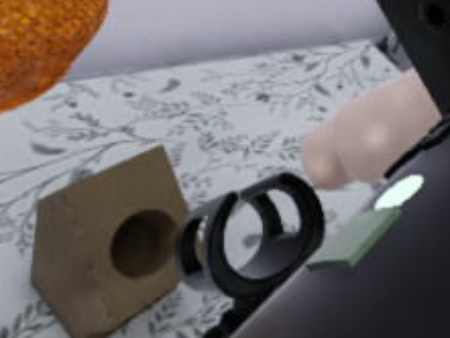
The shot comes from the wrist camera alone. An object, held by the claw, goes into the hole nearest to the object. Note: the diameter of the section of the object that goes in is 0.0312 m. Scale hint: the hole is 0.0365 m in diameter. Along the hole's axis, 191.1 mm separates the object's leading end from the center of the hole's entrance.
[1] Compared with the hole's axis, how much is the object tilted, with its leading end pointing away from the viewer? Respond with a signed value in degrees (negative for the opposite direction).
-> -6
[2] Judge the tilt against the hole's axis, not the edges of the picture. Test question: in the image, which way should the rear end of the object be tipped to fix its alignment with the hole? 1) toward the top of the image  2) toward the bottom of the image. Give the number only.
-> 2
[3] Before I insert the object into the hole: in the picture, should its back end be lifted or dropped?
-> Dropped
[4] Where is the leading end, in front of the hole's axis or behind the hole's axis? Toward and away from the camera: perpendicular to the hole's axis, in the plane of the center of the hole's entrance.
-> In front
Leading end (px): (324, 157)
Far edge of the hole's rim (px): (177, 231)
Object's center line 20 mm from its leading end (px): (362, 141)
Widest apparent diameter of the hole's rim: 76 px
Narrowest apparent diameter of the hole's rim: 60 px
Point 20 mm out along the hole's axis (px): (161, 237)
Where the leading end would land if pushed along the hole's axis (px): (112, 233)
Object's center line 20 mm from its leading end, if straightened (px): (359, 144)
